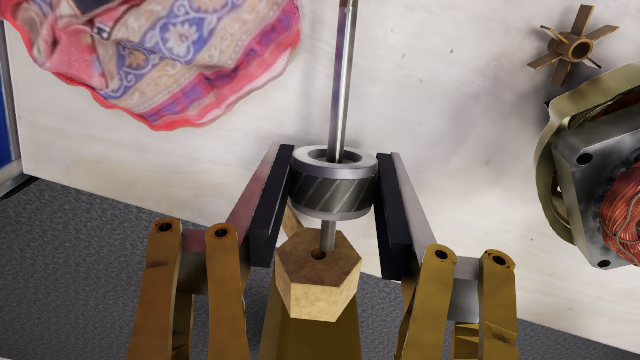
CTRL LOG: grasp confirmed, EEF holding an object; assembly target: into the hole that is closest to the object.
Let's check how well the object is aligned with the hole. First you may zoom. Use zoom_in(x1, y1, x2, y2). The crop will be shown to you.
zoom_in(270, 180, 370, 280)
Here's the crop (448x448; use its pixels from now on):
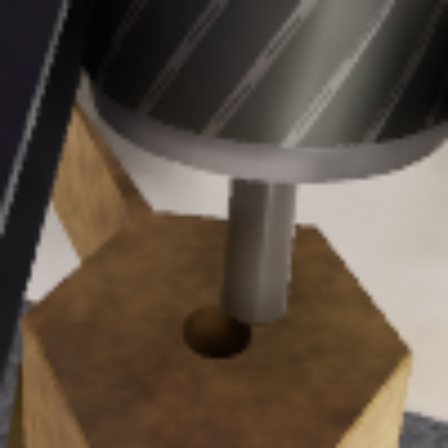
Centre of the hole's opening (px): (217, 331)
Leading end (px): (252, 310)
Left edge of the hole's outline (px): (181, 328)
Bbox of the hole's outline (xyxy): [181, 305, 252, 359]
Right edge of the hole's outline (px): (252, 335)
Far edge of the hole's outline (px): (219, 306)
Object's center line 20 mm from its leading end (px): (265, 166)
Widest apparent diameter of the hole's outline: 71 px
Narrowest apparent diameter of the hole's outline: 53 px
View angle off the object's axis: 58°
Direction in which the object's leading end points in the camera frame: [-0.07, 0.94, 0.34]
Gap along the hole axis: 4 mm
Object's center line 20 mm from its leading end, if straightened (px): (264, 189)
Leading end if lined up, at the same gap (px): (218, 310)
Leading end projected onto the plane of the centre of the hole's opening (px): (250, 331)

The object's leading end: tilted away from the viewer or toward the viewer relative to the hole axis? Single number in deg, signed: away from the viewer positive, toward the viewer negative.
-14

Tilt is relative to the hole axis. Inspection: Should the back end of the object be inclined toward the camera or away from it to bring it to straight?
The back end should be inclined 14° toward the camera.

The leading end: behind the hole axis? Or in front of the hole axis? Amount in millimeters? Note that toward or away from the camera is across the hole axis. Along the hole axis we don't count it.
1 mm behind
